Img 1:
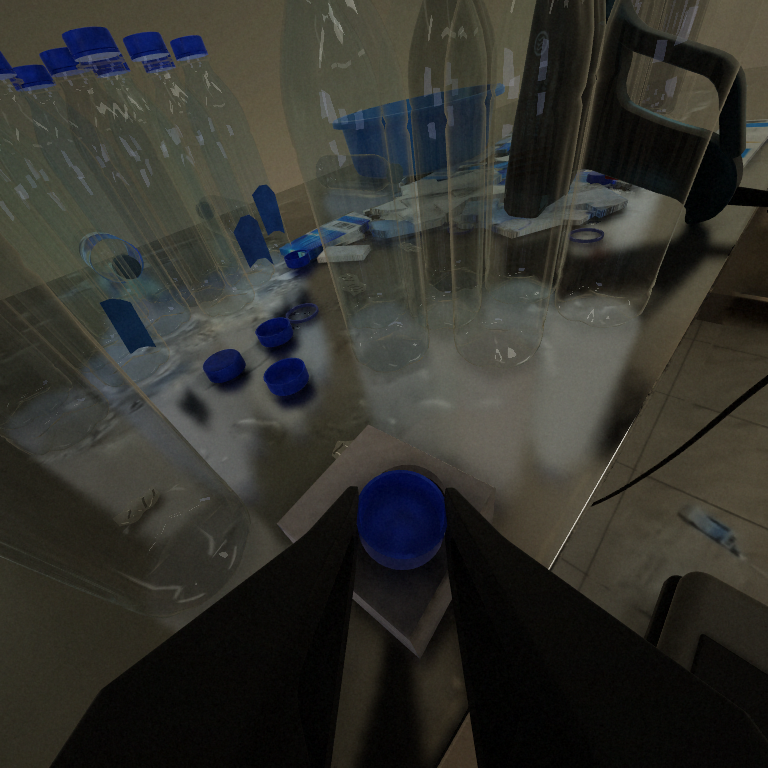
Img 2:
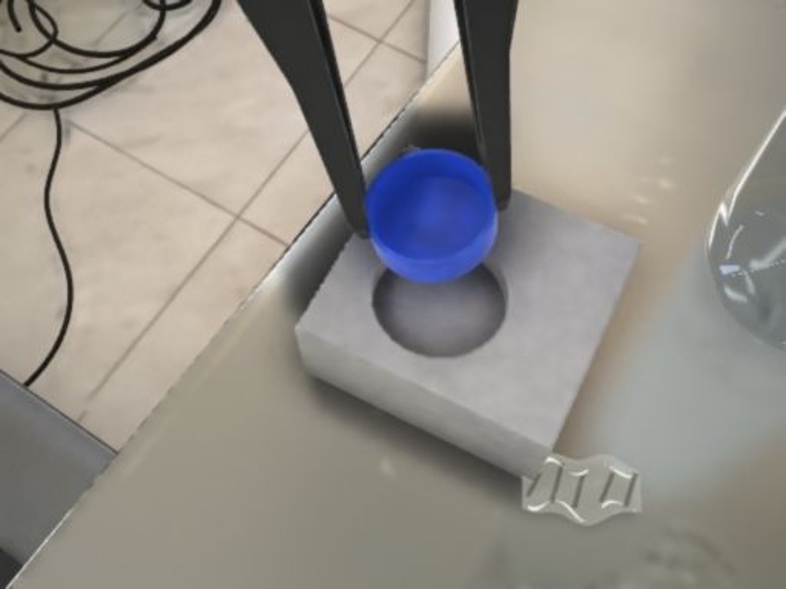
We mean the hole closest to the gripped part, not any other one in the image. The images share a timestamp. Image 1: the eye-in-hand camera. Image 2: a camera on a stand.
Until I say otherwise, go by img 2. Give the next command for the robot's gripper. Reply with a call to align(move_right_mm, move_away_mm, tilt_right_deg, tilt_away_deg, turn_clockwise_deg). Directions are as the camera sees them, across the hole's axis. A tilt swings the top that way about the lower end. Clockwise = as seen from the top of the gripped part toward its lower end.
align(2.7, -12.9, 9, 2, 0)
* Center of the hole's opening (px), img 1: [405, 500]
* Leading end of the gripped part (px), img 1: [400, 525]
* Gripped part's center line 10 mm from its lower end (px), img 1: [401, 511]
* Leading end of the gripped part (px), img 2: [434, 228]
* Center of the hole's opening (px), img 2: [439, 293]
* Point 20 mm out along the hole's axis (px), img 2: [444, 253]
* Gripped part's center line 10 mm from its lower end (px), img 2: [429, 207]
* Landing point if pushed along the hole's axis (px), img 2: [433, 244]
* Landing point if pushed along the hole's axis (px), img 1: [403, 534]
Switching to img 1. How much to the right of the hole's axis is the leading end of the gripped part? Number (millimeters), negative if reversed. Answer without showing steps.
-3.9
